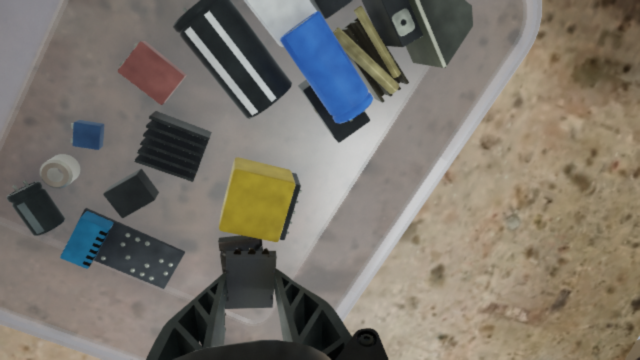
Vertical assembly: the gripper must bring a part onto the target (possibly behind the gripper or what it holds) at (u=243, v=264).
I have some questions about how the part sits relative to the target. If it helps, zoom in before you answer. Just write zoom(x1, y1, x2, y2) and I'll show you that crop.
zoom(150, 180, 310, 340)
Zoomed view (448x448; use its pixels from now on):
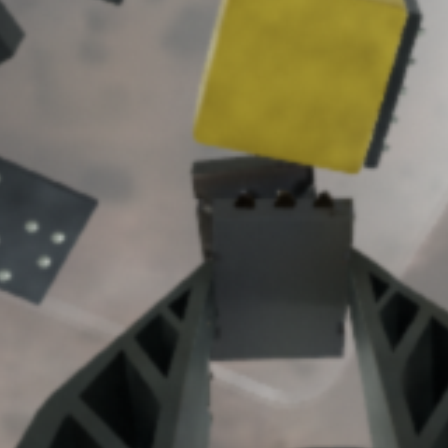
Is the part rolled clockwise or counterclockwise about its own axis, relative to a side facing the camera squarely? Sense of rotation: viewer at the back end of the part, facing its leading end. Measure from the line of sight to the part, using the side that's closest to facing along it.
clockwise
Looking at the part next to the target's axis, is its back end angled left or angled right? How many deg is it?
right, 0.9°
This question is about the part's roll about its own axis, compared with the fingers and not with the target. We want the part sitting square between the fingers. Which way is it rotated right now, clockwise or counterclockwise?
Right now it's rotated clockwise, by 5.9°.
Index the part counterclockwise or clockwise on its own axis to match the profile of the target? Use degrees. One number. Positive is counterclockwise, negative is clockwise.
7.9
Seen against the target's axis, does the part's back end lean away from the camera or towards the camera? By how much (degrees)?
away, 7.3°
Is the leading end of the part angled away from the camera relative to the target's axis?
no
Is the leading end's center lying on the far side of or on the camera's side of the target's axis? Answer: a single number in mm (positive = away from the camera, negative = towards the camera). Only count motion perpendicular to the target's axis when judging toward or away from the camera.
-7
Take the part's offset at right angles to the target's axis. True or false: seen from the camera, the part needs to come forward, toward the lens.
False
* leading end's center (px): (280, 269)
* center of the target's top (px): (260, 236)
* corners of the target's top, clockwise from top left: (190, 173), (313, 159), (327, 296), (209, 311)
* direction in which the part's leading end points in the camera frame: [-0.16, -0.43, 0.89]
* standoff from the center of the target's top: 23 mm
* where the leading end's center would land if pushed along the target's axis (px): (279, 198)
